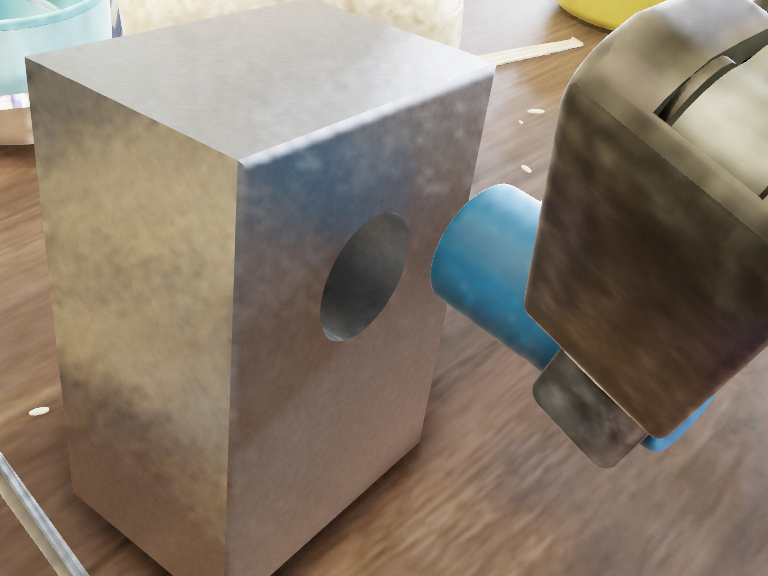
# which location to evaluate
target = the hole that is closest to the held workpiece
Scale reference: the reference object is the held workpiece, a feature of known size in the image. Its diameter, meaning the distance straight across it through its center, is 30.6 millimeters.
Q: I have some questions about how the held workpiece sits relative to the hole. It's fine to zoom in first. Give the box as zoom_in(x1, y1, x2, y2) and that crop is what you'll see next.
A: zoom_in(220, 0, 680, 460)
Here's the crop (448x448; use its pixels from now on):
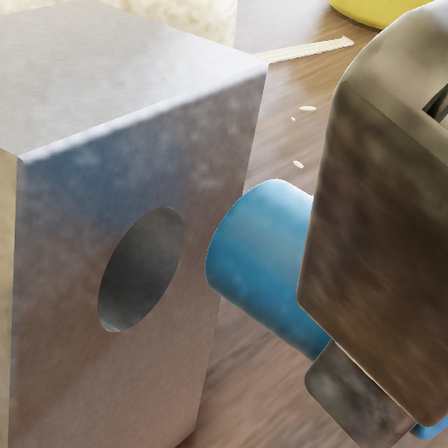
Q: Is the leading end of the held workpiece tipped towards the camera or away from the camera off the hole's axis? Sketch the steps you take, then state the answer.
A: If it were straight, the held workpiece would be seen about 68° from end-on
It's seen about 62° from end-on
Its rear end leans 68 - 62 = 6° towards the camera, so its leading end points away from the camera
Answer: away
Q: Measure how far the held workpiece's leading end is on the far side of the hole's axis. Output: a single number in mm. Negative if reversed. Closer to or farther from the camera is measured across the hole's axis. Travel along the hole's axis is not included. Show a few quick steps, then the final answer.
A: Leading end at (248, 235), hole at (142, 270)
Gap along the axis ≈ 15.1 mm
Pushed straight in, it lands at (196, 211)
Its miss has a component of 21.9 px away from the camera
Scale that way ≈ 1.91 px/mm
Offset = 21.9 / 1.91 = 11.5 mm
Answer: 11.5
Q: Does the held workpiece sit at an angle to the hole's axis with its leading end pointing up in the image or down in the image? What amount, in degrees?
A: up, 8 deg
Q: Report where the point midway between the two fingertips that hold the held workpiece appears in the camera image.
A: (392, 372)
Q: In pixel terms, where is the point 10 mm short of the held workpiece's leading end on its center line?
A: (280, 256)
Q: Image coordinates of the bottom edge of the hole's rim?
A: (112, 332)
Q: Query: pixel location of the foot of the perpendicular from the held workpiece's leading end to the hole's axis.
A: (195, 298)
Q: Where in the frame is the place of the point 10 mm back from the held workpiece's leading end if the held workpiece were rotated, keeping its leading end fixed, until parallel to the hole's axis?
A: (284, 252)
